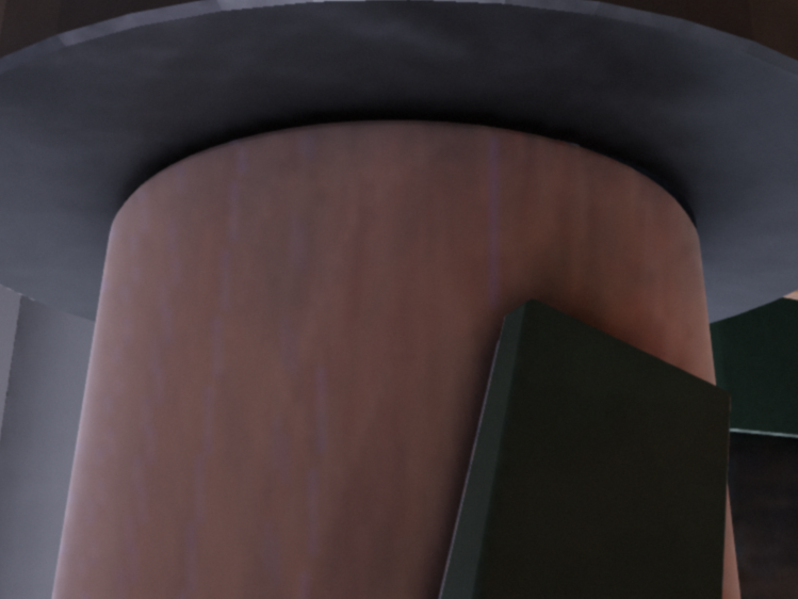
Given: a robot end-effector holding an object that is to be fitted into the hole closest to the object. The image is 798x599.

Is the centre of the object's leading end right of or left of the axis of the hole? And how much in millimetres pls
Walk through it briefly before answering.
Leading end at (407, 266), hole at (409, 250)
Gap along the axis ≈ 4.9 mm
Pushed straight in, it lands at (407, 233)
Its miss has a component of 1.9 px left
Scale that way ≈ 7.02 px/mm
Offset = 1.9 / 7.02 = 0.3 mm
Answer: Left, 0.3 mm

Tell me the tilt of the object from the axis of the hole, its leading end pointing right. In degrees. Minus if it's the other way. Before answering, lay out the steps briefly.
Leading end at (407, 266)
30 mm back along its center line: (403, 486)
If it were straight, that would be at (406, 490)
The difference has a component of 3.0 px left
At about 7.93 px/mm, that's 3.0 / 7.93 = 0.4 mm
Its tail end leans asin(0.4 / 30) = 1° that way, so its leading end points right
Answer: 1

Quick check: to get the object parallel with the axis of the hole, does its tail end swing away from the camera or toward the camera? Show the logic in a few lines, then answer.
Leading end at (407, 266)
30 mm back along its center line: (403, 486)
If it were straight, that would be at (406, 490)
The difference has a component of 2.6 px toward the camera
At about 1.12 px/mm, that's 2.6 / 1.12 = 2.3 mm
Its tail end leans asin(2.3 / 30) = 4° that way, so its leading end points away from the camera
Answer: Away

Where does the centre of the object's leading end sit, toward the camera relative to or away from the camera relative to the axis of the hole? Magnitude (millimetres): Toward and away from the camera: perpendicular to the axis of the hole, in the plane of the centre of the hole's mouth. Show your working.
Leading end at (407, 266), hole at (409, 250)
Gap along the axis ≈ 4.9 mm
Pushed straight in, it lands at (407, 233)
Its miss has a component of 16.9 px toward the camera
Scale that way ≈ 2.45 px/mm
Offset = 16.9 / 2.45 = 6.9 mm
Answer: Toward, 6.9 mm
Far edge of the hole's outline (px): (408, 328)
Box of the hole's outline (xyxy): [116, 124, 696, 328]
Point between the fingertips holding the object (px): (548, 421)
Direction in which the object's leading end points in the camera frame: [0.00, -0.89, 0.46]
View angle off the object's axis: 67°
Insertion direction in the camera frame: [-0.01, -0.92, 0.39]
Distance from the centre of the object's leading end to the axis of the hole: 6.9 mm
